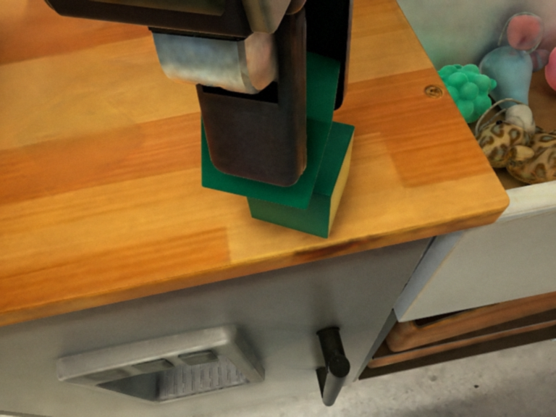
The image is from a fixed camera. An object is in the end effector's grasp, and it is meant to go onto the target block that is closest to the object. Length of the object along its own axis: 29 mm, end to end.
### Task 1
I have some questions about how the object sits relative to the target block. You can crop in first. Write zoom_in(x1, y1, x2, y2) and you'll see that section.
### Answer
zoom_in(100, 10, 440, 350)
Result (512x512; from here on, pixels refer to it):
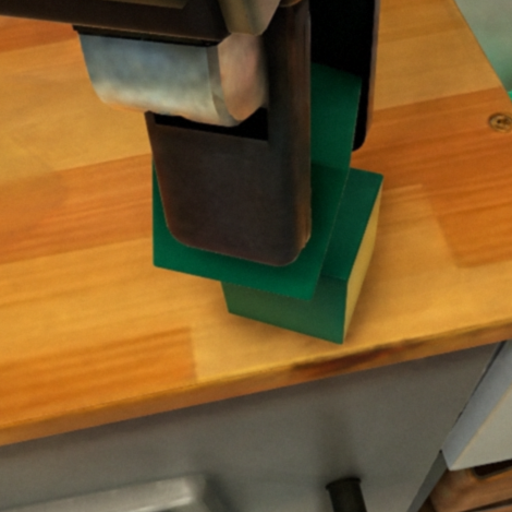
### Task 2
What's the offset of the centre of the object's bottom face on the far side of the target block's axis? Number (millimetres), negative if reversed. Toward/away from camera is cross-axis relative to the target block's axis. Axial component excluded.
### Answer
-10.6
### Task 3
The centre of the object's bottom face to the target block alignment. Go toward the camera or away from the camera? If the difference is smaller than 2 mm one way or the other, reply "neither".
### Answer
away
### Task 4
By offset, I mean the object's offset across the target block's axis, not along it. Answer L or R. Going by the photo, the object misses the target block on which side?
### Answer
L
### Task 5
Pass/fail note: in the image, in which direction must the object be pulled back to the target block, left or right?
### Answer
Right
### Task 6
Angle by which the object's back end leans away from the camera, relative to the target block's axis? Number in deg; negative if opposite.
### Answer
10
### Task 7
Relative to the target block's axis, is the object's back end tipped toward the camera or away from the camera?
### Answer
away
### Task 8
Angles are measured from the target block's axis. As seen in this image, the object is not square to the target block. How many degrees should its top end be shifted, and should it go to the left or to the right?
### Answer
12 degrees, to the left
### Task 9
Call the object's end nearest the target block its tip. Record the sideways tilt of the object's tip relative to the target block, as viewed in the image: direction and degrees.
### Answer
Left, 12°
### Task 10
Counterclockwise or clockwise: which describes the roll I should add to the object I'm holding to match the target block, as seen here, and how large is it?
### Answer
Clockwise, 9°.
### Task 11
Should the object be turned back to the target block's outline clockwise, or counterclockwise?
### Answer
clockwise
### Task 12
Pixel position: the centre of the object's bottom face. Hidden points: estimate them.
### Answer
(247, 232)
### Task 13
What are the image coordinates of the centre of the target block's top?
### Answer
(299, 208)
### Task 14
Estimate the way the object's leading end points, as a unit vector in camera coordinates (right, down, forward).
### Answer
[-0.13, 0.66, 0.74]
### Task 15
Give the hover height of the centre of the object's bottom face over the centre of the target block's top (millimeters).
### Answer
7.6 mm
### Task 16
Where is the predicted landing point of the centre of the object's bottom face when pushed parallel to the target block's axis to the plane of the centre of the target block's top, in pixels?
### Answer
(251, 254)
